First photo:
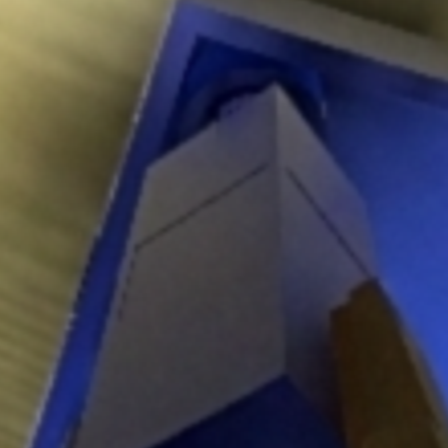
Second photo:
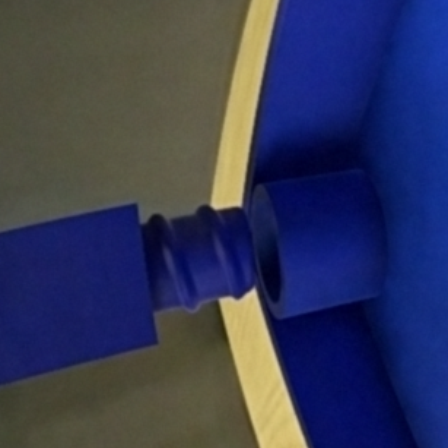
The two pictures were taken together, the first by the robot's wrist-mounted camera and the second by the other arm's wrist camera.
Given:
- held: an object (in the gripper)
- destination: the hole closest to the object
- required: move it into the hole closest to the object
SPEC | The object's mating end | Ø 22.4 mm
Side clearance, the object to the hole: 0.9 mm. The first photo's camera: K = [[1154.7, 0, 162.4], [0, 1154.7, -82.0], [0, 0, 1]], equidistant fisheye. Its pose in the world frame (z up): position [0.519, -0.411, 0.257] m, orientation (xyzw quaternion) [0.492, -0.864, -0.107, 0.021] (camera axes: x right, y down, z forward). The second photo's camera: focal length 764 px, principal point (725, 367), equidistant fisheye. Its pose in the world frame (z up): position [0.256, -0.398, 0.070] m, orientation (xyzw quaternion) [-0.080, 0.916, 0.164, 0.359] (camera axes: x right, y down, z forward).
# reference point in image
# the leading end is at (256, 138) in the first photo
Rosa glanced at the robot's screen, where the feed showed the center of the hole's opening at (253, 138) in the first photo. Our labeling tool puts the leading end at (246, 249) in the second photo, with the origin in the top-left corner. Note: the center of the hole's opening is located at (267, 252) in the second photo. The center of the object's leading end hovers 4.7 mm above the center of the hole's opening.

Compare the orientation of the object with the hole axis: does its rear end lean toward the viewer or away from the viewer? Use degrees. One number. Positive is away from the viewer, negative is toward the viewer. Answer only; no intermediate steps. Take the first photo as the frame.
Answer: -2

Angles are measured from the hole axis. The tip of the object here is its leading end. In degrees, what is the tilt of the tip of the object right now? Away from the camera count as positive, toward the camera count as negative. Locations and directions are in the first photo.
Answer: +2°

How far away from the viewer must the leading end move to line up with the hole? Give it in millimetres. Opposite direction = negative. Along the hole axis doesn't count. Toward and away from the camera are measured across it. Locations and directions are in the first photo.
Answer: +2

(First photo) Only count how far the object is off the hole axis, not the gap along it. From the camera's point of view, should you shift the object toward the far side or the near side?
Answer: The far side
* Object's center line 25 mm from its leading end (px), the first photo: (255, 185)
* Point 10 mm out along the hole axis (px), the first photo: (253, 157)
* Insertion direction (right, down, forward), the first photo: [0.07, -0.21, 0.98]
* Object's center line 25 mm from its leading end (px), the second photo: (145, 269)
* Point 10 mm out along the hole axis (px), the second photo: (227, 260)
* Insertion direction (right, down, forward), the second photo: [0.68, -0.24, 0.69]
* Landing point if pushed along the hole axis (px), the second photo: (265, 245)
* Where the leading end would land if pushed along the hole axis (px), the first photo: (256, 130)
